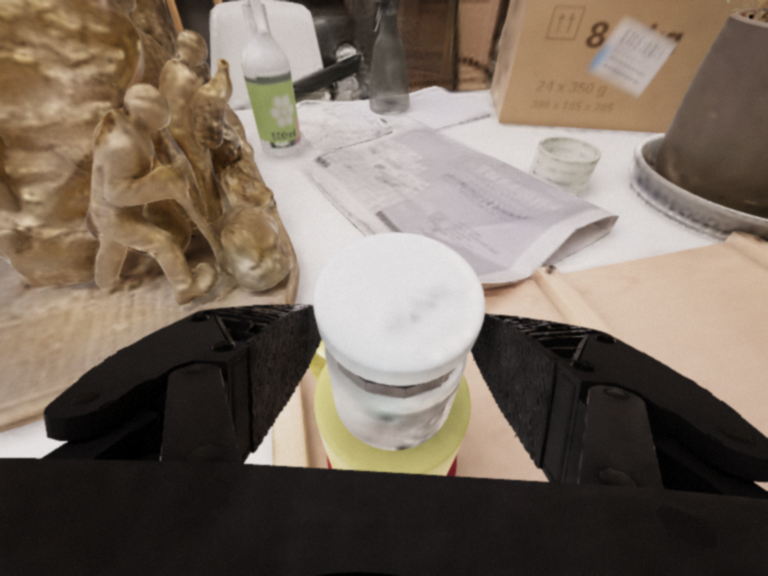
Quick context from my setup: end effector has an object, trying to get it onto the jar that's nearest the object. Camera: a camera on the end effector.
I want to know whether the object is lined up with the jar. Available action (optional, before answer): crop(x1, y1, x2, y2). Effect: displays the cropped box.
crop(300, 150, 580, 430)
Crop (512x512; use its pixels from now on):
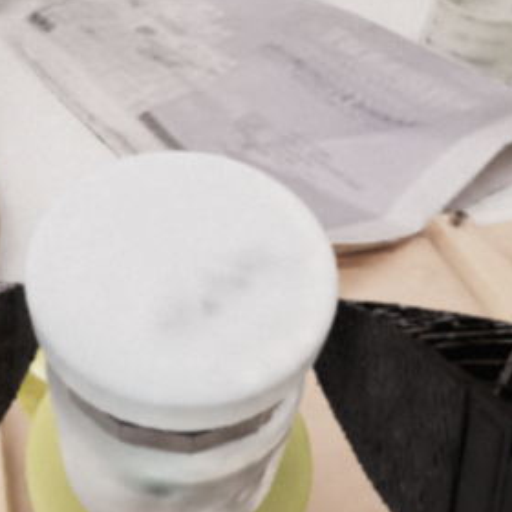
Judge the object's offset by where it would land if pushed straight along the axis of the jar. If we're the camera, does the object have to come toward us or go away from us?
toward us
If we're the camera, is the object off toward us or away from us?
away from us
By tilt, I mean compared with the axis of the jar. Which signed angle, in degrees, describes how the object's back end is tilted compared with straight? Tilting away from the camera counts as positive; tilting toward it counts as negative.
-6°
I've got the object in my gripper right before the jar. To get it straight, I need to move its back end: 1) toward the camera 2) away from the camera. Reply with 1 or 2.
2
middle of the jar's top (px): (177, 321)
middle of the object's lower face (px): (178, 288)
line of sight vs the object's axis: 34°
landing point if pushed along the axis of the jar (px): (177, 318)
